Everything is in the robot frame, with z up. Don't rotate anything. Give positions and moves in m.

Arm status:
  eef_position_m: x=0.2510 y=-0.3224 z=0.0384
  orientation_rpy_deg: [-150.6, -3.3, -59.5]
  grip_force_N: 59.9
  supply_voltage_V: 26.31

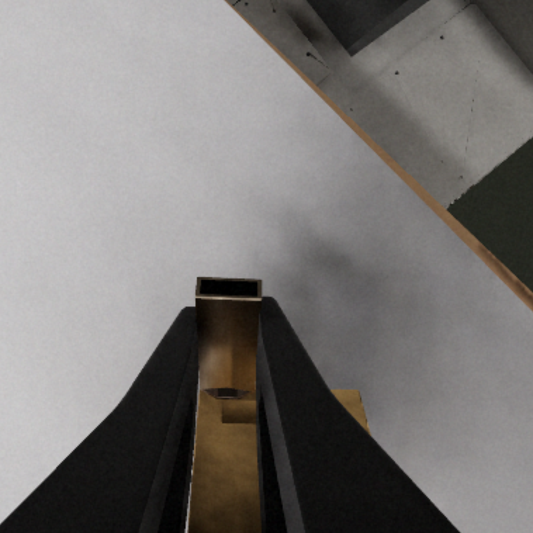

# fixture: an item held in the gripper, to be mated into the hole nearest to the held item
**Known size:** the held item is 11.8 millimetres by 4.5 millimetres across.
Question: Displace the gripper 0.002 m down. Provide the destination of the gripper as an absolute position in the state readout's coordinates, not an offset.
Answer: x=0.2510 y=-0.3224 z=0.0364
